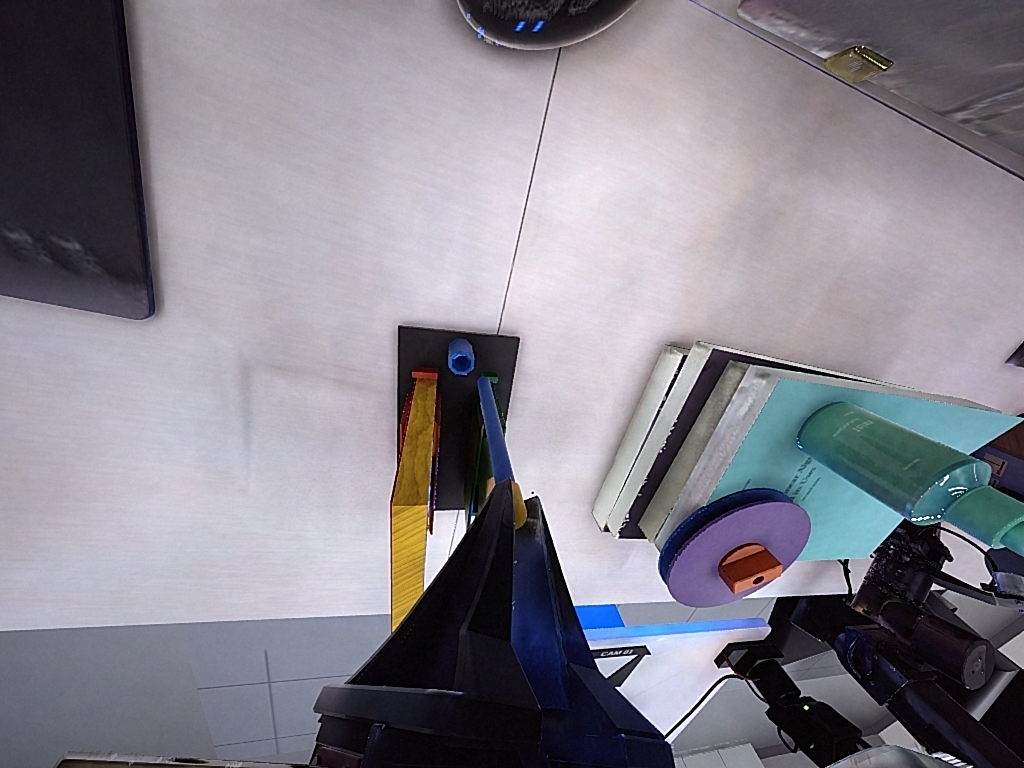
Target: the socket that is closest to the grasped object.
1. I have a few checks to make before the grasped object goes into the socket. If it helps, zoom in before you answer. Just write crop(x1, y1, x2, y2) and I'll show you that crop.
crop(420, 330, 520, 430)
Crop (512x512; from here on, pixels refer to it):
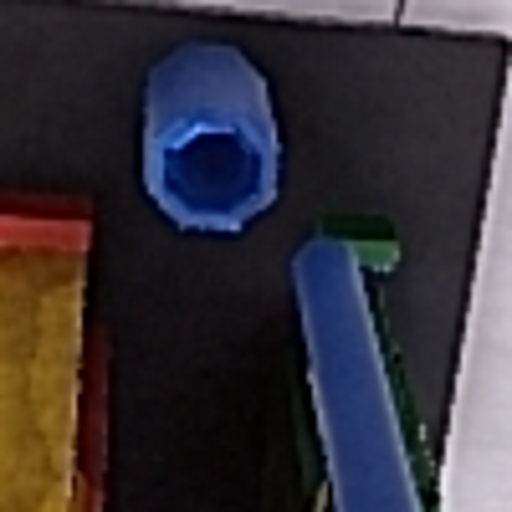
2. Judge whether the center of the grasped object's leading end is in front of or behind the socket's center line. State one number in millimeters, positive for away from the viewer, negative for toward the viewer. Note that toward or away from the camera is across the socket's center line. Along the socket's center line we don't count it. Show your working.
Leading end at (323, 258), socket at (213, 170)
Gap along the axis ≈ 1.3 mm
Pushed straight in, it lands at (322, 254)
Its miss has a component of 100.4 px away from the viewer
Scale that way ≈ 6.35 px/mm
Offset = 100.4 / 6.35 = 15.8 mm
Answer: 15.8
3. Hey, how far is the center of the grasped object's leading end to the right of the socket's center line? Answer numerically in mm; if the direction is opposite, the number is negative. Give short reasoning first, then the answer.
Leading end at (323, 258), socket at (213, 170)
Gap along the axis ≈ 1.3 mm
Pushed straight in, it lands at (322, 254)
Its miss has a component of 93.4 px to the right
Scale that way ≈ 6.98 px/mm
Offset = 93.4 / 6.98 = 13.4 mm
Answer: 13.4
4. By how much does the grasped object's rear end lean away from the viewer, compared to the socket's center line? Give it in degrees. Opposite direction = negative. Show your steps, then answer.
If it were straight, the grasped object would be seen about 26° from end-on
It's seen about 27° from end-on
Its rear end leans 27 - 26 = 1° away from the viewer, so its leading end points toward the viewer
Answer: 1
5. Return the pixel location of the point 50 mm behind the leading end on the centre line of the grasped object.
(362, 440)
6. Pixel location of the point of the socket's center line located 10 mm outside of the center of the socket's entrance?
(216, 198)
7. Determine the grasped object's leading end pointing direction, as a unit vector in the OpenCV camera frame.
[-0.17, -0.45, 0.88]
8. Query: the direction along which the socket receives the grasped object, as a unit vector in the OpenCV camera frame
[-0.18, -0.43, 0.88]
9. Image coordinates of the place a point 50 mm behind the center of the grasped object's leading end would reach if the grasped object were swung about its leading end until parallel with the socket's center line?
(364, 434)
